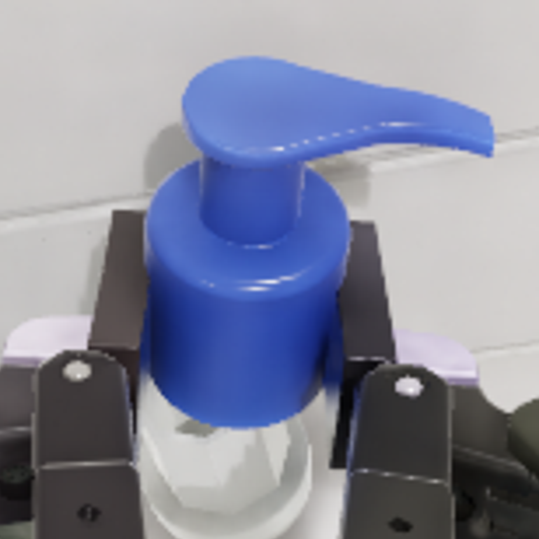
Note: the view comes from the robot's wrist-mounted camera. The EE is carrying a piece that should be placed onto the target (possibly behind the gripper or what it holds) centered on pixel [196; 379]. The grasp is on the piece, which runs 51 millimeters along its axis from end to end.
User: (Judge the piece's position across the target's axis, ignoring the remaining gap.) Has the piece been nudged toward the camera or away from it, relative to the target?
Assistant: Toward it
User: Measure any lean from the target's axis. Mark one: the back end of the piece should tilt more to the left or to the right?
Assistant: left
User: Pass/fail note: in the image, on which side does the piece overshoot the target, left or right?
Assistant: Right
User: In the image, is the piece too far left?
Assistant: No
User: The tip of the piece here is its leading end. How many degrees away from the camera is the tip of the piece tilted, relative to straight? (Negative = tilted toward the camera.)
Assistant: -6°
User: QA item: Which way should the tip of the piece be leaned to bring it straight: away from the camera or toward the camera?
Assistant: The tip should be leaned 6° away from the camera.
